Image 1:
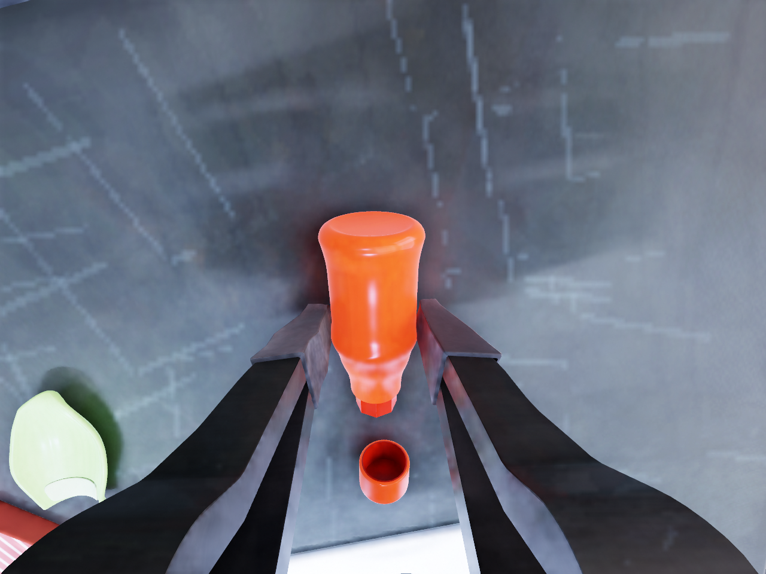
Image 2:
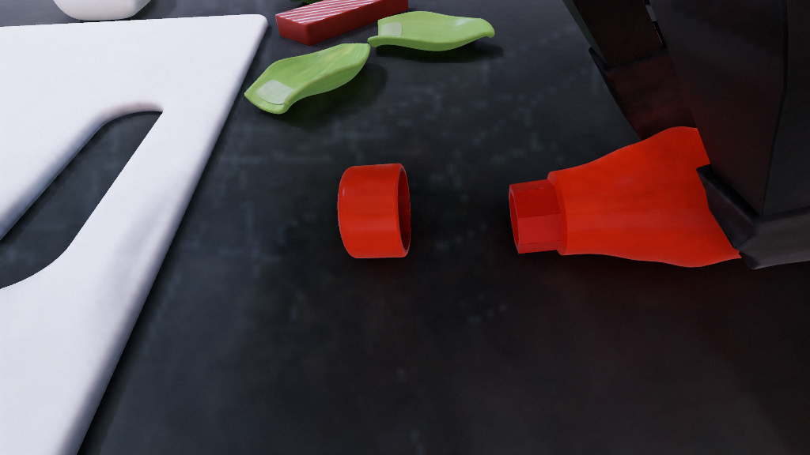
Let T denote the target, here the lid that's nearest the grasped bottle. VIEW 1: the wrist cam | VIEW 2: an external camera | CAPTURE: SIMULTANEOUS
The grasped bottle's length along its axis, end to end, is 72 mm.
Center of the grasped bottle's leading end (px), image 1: [376, 400]
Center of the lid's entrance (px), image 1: [384, 460]
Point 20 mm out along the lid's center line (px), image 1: [385, 422]
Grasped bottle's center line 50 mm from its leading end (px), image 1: [373, 289]
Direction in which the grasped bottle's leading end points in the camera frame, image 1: [0.01, 0.88, 0.48]
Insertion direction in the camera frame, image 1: [-0.02, 0.92, 0.38]
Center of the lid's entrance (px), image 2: [404, 210]
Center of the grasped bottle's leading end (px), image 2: [513, 219]
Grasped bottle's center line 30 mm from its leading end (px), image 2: [660, 200]
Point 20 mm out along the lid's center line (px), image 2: [499, 205]
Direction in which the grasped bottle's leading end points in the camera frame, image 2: [-0.97, 0.13, 0.20]
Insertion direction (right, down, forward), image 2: [-0.99, 0.04, 0.15]
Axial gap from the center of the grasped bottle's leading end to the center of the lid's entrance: 24 mm
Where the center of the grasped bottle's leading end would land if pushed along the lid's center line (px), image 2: [410, 223]
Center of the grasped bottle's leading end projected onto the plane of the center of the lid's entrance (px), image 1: [375, 444]
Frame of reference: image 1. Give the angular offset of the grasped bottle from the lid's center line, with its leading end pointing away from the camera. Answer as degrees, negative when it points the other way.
+6
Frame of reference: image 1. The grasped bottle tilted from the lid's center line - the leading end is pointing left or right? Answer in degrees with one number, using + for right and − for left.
+1
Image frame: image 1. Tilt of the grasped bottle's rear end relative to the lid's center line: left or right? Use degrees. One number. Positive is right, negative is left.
-1
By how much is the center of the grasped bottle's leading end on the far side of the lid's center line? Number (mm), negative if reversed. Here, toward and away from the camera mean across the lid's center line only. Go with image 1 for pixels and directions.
+7
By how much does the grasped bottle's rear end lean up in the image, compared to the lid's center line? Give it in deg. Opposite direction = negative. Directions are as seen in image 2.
+5
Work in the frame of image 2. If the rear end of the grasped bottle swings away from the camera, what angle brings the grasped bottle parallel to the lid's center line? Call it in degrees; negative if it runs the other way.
+3
